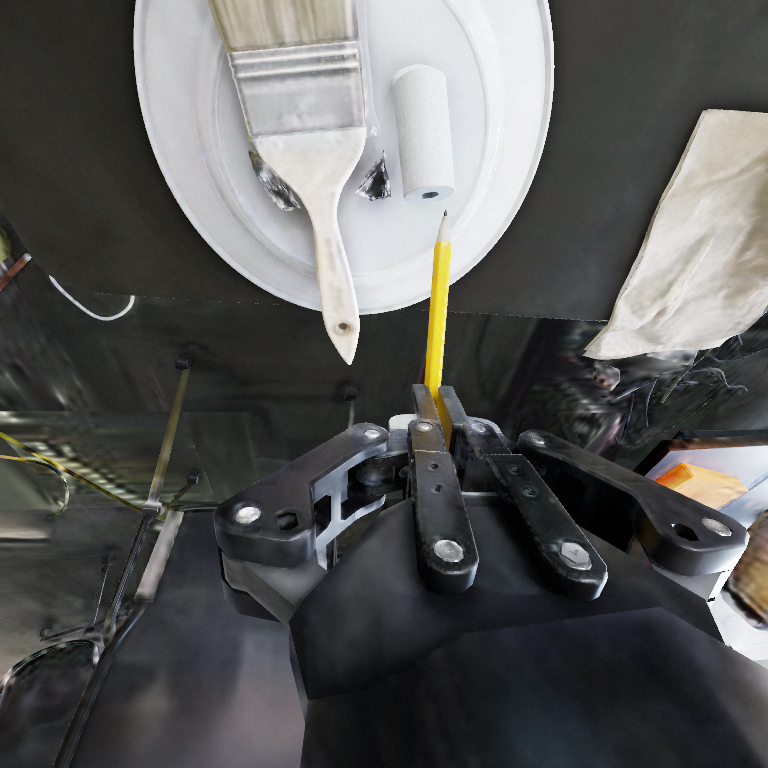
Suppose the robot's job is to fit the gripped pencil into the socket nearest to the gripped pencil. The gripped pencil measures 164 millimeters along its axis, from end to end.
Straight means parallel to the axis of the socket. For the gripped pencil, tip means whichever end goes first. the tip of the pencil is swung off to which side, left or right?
right

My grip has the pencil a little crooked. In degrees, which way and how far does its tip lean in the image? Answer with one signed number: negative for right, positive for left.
-9.8°

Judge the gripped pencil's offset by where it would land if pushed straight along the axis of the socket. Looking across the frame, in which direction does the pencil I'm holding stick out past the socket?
To the right.
